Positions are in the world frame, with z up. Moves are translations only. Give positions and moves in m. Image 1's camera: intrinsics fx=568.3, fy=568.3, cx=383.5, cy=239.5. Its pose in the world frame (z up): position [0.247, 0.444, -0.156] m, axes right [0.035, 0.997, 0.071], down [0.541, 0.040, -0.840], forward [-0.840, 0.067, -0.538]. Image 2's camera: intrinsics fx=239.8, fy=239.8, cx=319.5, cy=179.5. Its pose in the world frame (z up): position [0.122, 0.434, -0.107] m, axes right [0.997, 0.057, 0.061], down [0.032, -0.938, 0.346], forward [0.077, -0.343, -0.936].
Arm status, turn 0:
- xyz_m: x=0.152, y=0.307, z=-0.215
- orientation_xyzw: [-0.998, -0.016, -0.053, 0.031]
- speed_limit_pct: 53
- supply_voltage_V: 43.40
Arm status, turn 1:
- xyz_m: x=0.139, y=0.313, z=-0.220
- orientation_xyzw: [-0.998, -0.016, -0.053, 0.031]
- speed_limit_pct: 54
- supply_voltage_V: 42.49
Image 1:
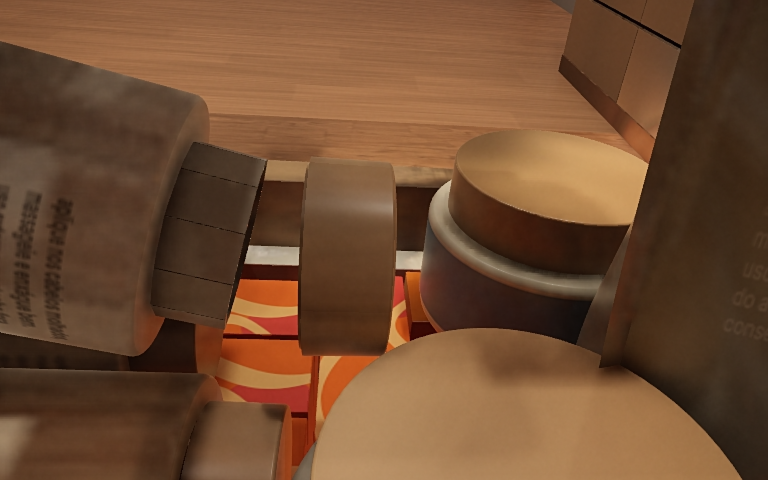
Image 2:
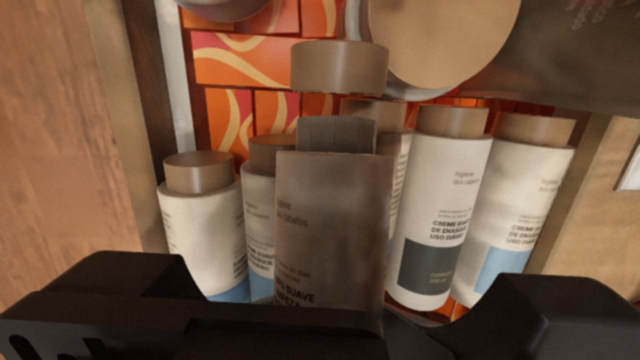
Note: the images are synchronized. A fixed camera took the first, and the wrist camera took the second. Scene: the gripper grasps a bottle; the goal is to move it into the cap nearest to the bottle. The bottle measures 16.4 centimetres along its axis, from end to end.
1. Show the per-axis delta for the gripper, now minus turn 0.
x=-0.013, y=0.006, z=-0.005
